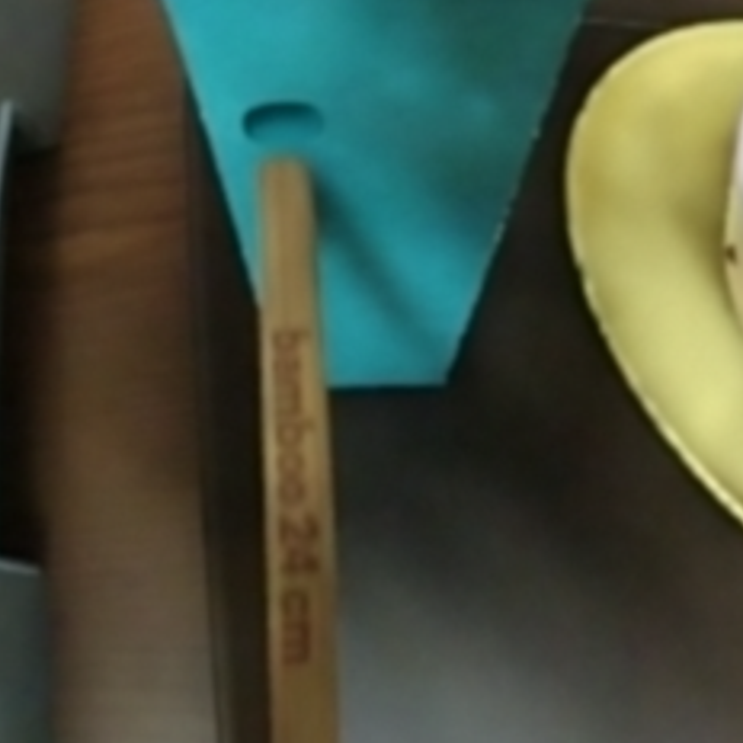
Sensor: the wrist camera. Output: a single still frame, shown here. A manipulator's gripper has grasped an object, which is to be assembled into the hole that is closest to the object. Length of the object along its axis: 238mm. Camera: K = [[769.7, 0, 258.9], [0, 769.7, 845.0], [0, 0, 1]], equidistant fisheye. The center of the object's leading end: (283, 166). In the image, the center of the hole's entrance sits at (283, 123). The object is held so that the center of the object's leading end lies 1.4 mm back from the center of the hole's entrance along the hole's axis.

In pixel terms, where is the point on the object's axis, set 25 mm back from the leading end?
(291, 312)
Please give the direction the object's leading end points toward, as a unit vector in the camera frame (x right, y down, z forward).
[-0.03, -0.98, -0.20]
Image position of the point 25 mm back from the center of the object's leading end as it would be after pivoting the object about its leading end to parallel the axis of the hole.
(294, 316)
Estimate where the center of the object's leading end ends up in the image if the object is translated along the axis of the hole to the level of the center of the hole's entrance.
(283, 158)
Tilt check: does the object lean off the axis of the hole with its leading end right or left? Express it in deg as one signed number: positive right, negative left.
1
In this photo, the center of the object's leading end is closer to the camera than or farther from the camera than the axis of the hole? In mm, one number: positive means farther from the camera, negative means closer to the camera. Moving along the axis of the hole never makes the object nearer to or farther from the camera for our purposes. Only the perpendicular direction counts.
8.5
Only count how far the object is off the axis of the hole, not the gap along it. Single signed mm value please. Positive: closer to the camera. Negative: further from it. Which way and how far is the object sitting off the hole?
-8.5
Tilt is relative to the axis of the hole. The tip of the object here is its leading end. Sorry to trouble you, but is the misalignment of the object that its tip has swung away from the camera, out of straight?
Yes
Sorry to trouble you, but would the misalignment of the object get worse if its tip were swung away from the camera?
Yes
